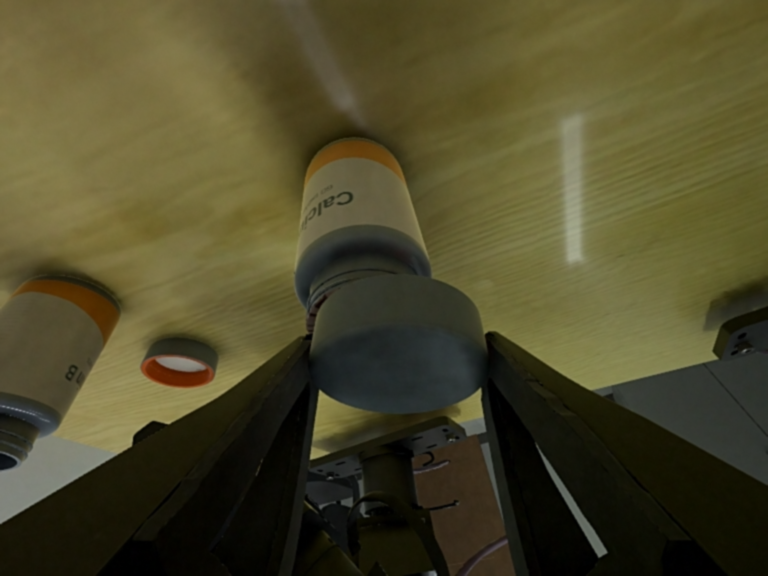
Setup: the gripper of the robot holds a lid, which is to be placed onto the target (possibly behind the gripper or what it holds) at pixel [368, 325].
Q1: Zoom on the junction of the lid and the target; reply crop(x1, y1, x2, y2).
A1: crop(220, 110, 530, 420)
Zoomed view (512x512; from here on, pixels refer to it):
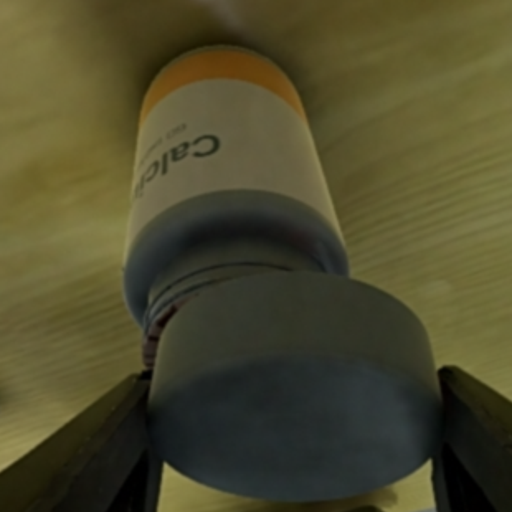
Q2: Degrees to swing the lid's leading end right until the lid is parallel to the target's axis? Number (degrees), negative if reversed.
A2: -7
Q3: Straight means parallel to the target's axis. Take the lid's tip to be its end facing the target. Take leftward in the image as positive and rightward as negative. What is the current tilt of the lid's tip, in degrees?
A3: -7°
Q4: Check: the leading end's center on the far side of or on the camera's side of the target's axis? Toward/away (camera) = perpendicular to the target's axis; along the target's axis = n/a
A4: Camera's side
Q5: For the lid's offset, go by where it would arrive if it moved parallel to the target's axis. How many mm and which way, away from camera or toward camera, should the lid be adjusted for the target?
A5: 3.3 mm away from the camera.
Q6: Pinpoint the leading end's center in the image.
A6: [293, 365]
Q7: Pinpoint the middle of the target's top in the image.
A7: [245, 356]
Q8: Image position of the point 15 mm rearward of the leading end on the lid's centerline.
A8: [294, 438]
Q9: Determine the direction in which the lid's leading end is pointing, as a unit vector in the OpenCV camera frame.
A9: [0.02, -0.73, 0.68]
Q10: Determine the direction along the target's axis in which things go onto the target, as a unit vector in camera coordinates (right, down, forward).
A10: [-0.11, -0.72, 0.68]
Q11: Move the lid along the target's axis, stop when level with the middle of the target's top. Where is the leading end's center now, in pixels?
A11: [289, 340]
